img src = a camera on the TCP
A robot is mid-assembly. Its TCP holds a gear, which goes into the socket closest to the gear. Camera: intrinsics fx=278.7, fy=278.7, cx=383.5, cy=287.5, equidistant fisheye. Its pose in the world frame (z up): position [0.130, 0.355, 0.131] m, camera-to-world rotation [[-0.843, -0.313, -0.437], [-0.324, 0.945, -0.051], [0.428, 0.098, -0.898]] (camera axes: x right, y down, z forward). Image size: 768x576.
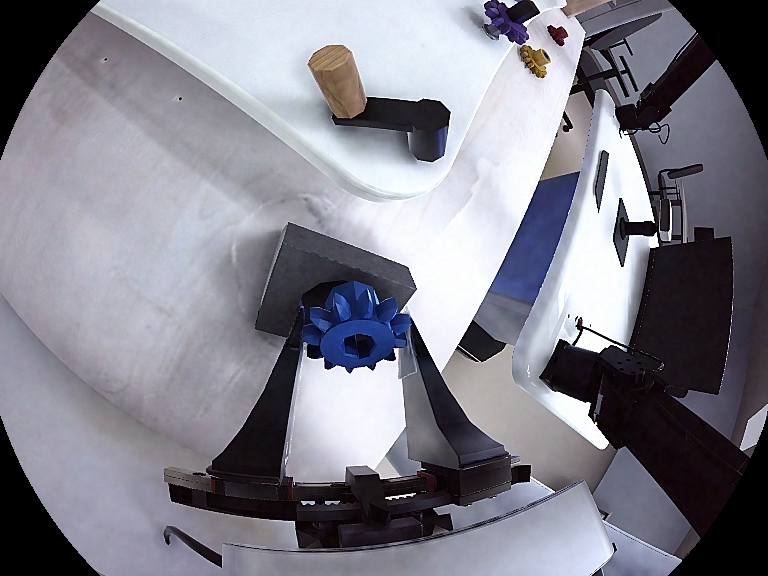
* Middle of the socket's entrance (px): (337, 312)
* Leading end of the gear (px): (352, 301)
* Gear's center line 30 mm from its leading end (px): (358, 346)
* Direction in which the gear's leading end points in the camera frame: [-0.17, -0.63, 0.76]
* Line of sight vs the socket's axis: 43.4 degrees
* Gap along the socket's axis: 6.3 mm
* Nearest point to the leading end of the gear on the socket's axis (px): (337, 320)
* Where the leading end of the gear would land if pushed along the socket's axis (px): (351, 293)

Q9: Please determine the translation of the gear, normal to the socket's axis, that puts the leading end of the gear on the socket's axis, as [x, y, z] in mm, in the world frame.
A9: [1.0, 12.8, -8.9]

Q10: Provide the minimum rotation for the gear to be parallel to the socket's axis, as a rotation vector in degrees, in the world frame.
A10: [0, 0, 0]

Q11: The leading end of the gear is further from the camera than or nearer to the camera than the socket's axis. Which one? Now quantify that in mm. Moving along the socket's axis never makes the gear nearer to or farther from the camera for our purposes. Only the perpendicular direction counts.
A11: Nearer, 13.0 mm

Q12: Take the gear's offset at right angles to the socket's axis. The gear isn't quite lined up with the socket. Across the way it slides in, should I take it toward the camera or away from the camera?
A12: away

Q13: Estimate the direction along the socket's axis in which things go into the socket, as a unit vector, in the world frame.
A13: [0.00, -0.57, -0.82]

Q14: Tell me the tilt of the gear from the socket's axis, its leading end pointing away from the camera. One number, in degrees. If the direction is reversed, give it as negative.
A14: -0.5
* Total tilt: 0.6 degrees
